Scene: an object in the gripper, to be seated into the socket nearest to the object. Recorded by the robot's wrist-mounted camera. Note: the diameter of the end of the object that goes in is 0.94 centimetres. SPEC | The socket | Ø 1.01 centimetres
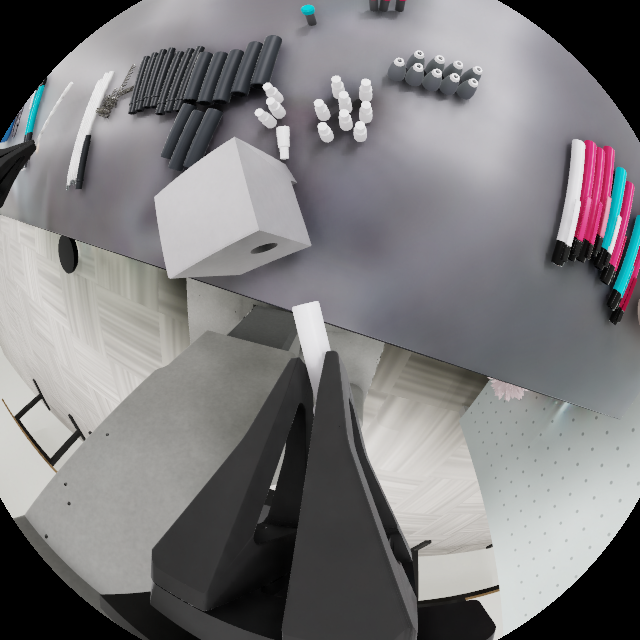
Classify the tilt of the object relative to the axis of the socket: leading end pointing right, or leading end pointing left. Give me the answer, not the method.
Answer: right

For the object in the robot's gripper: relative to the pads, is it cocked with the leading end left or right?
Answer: left

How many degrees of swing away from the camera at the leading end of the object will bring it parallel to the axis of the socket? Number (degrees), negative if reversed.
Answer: -2

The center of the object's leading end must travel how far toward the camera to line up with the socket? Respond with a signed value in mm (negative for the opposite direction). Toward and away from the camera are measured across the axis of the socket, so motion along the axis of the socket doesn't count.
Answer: -2.1
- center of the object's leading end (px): (305, 303)
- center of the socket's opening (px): (263, 248)
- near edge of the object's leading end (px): (305, 303)
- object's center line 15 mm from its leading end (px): (315, 346)
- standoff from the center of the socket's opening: 23.2 mm
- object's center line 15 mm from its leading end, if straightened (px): (318, 345)
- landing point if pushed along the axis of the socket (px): (285, 240)
